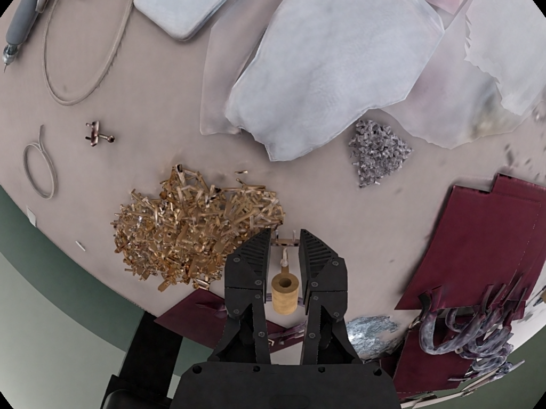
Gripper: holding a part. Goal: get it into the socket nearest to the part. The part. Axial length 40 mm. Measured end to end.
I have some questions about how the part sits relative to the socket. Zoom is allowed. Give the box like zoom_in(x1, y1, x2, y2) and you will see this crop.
zoom_in(240, 200, 340, 300)
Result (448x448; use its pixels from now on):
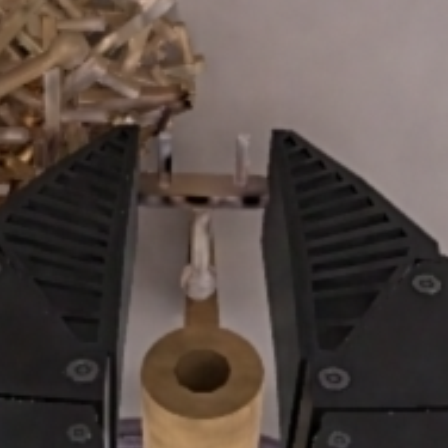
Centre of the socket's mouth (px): (202, 370)
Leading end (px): (199, 294)
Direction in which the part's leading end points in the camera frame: [0.00, 0.90, 0.43]
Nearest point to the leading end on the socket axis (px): (202, 359)
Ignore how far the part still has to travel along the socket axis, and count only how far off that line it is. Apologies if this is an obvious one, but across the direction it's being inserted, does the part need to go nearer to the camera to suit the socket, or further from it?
nearer
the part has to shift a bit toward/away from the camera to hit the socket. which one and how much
toward, 18.1 mm
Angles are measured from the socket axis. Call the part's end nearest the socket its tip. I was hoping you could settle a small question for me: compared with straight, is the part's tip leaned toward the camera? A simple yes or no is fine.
Yes
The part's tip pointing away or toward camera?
toward
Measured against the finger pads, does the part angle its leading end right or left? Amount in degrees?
Right, 1°
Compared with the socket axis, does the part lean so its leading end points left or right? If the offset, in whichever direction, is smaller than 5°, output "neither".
neither
